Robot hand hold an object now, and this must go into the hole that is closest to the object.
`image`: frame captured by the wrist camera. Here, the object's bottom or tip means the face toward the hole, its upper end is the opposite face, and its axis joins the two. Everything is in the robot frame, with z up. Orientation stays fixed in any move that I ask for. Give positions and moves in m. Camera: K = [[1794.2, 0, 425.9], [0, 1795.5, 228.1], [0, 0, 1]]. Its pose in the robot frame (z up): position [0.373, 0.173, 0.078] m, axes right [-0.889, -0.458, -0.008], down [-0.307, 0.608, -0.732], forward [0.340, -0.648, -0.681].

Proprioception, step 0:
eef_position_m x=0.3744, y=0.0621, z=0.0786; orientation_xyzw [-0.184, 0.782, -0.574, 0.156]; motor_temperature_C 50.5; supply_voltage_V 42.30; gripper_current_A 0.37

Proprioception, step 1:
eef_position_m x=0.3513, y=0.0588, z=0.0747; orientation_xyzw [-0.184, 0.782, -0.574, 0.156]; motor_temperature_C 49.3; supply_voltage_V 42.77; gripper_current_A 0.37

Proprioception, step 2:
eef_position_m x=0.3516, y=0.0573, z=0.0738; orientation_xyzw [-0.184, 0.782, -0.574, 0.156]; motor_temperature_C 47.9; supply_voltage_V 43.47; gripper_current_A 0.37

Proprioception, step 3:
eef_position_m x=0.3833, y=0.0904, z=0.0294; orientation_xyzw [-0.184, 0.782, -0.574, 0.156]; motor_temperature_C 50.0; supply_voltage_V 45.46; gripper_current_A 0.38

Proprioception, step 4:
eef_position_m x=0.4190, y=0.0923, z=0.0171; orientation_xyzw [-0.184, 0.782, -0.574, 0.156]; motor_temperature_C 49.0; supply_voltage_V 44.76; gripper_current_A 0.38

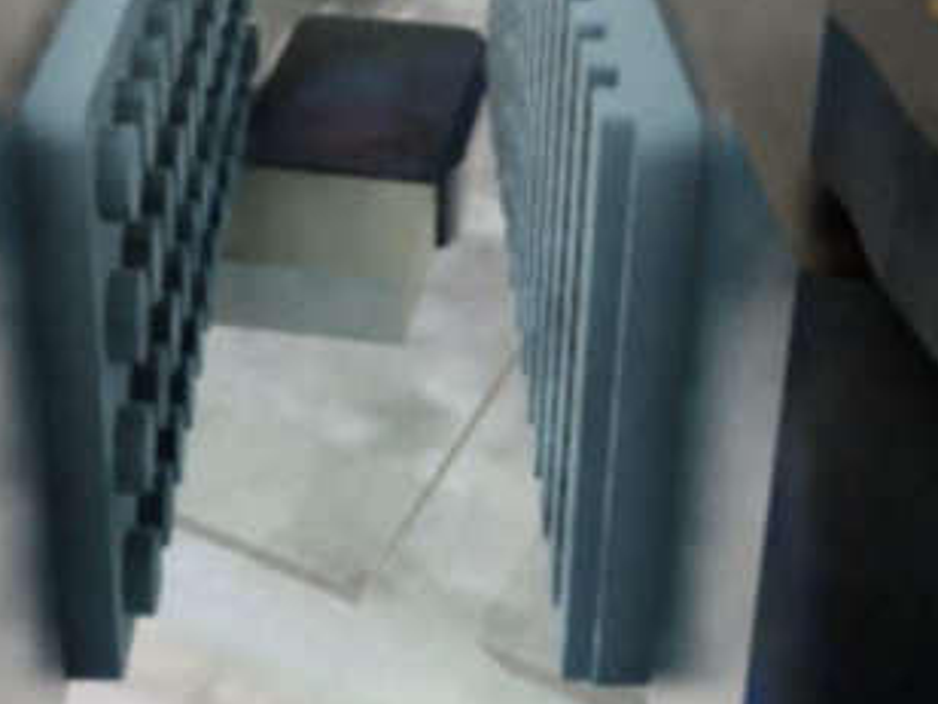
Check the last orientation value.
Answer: [-0.184, 0.782, -0.574, 0.156]
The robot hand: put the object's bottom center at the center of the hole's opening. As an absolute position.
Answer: x=0.4201, y=0.0909, z=0.0032
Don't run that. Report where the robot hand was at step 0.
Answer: x=0.3744, y=0.0621, z=0.0786
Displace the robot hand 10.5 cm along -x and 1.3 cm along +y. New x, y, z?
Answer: x=0.3140, y=0.1053, z=0.0171
